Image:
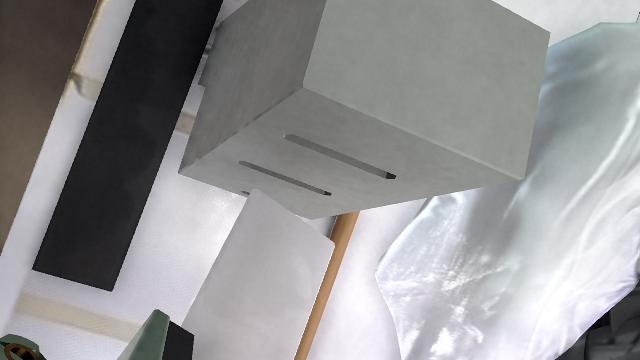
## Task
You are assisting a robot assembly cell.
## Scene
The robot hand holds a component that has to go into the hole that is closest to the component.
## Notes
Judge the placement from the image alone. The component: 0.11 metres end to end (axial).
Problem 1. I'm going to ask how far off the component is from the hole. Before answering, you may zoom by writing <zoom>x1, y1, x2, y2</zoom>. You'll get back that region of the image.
<zoom>150, 40, 470, 360</zoom>
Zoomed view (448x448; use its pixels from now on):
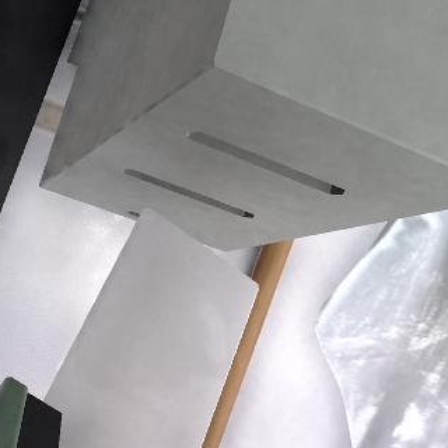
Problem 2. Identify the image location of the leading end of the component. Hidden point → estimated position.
(202, 249)
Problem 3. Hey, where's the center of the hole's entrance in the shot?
(190, 194)
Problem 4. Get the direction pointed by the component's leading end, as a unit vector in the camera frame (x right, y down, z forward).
[0.29, -0.68, 0.67]
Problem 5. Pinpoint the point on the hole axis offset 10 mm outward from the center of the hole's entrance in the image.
(179, 230)
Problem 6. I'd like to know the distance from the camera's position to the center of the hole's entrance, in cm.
22.6 cm
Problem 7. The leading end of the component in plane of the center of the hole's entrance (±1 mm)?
no
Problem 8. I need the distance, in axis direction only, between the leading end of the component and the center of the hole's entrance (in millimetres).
14.1 mm
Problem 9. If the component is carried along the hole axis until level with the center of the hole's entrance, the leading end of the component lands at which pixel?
(217, 196)
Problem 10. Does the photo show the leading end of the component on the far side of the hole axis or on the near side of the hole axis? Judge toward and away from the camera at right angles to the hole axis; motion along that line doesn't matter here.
near side
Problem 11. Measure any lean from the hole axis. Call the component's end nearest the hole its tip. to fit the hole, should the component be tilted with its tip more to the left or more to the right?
left
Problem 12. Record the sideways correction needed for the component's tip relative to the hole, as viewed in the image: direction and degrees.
Left, 6.9°
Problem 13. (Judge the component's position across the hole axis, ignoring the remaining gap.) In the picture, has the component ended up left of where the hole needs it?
No
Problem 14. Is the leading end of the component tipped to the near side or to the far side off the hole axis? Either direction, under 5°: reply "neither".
far side
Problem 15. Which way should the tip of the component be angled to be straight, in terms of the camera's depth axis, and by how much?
Toward the camera, 27.5°
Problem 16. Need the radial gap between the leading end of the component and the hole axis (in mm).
8.9 mm
